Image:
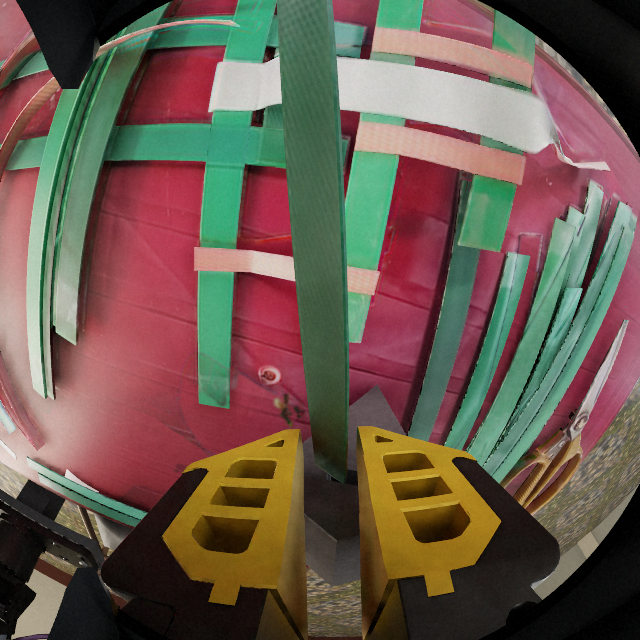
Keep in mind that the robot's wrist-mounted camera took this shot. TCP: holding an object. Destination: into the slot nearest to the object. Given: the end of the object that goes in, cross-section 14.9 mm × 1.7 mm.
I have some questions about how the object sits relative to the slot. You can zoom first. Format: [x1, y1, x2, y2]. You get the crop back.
[250, 370, 430, 550]
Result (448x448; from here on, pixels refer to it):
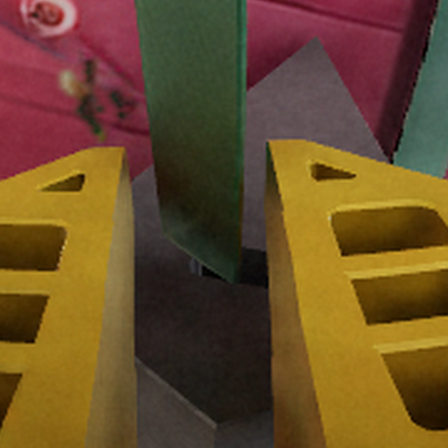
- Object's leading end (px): (200, 258)
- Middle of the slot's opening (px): (260, 268)
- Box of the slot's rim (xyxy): [190, 240, 330, 295]
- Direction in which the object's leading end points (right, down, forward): [0.07, 0.88, 0.47]
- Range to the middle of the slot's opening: 11.9 cm
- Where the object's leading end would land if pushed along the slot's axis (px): (199, 289)
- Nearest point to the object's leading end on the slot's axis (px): (264, 237)
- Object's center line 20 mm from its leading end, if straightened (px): (204, 152)
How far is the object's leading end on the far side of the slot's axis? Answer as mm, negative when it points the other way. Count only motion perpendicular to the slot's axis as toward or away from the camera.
-4.7
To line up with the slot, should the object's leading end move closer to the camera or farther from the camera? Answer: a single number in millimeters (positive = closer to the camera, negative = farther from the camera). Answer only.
-4.7
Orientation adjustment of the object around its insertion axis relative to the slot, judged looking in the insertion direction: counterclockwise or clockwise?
counterclockwise
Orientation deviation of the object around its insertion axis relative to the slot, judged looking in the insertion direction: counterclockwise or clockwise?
clockwise
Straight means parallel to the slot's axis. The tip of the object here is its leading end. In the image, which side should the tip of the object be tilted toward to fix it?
Left
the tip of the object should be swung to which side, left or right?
left
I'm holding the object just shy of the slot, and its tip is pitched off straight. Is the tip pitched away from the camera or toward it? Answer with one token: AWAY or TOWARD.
AWAY
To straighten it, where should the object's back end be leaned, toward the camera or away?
It should be leaned away from the camera.
